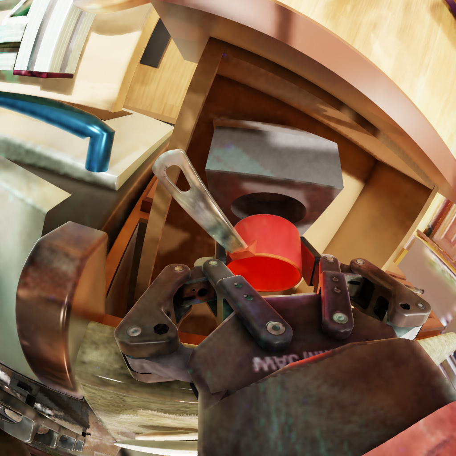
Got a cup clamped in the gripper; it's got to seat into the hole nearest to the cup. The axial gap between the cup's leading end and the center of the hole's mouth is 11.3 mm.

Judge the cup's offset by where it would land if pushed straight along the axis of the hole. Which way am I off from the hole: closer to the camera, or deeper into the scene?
Deeper into the scene.
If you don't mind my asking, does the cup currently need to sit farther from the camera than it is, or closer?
closer
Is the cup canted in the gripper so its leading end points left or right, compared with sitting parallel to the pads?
right
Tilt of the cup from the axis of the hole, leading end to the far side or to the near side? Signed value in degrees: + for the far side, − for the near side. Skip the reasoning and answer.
18
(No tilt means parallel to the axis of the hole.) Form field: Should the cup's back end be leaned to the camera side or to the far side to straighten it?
The back end should be leaned 18° to the far side.
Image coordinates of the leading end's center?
[266, 234]
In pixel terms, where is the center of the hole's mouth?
[268, 211]
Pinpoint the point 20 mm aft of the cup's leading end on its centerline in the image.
[264, 257]
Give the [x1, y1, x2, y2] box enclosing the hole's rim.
[230, 192, 306, 225]
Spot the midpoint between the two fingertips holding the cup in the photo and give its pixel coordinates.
[259, 246]
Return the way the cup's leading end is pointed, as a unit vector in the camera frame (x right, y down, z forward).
[0.17, -0.77, 0.61]
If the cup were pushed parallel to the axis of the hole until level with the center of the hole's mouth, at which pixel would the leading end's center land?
[267, 220]
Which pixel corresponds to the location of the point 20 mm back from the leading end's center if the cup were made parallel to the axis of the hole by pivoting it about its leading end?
[263, 260]
